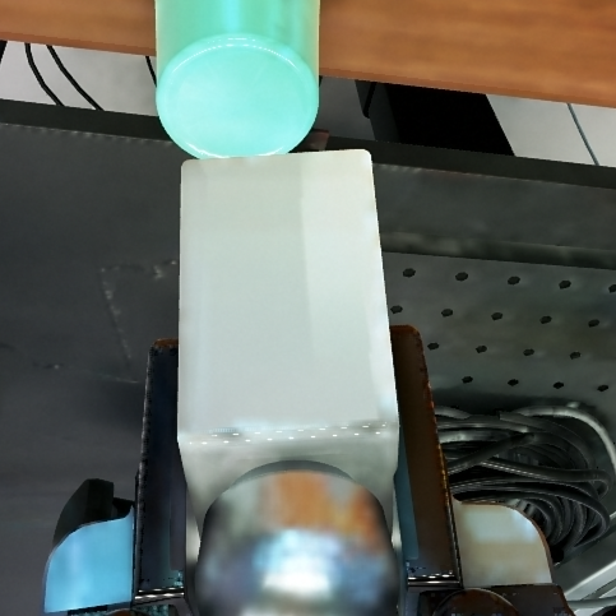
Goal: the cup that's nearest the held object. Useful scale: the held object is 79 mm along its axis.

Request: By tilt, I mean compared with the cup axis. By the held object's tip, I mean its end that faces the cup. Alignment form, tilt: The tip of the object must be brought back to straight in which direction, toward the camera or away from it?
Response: The tip must be brought back 3° toward the camera.

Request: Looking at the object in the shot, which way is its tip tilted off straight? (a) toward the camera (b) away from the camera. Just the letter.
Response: b

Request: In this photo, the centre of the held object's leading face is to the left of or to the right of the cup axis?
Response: right

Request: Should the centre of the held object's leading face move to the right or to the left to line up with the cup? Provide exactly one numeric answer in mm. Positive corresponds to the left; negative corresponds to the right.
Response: 8.3

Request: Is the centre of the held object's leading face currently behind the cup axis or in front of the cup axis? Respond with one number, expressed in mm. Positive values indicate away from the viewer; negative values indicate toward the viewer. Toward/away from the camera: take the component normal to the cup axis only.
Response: -0.4

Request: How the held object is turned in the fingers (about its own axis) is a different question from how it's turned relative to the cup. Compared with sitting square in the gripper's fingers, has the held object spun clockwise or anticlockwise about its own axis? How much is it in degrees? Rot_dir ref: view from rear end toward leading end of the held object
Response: 0°

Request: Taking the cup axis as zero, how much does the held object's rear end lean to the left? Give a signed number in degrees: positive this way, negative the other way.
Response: 1

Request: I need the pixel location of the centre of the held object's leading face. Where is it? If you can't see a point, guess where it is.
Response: (280, 223)

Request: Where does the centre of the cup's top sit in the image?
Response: (237, 107)

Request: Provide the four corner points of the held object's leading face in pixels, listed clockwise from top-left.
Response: (180, 157), (370, 145), (368, 282), (200, 292)

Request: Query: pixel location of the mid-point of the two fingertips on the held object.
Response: (287, 360)

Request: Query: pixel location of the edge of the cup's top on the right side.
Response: (318, 105)

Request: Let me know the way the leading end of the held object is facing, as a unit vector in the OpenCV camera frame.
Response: [-0.03, -0.56, 0.83]

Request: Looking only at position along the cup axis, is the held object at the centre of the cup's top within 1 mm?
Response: no

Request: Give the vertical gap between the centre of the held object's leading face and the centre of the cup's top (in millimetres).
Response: 40.1

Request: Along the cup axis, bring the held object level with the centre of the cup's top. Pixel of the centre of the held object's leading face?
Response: (273, 105)

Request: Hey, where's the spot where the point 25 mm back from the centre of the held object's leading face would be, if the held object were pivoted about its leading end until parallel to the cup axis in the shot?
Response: (286, 324)
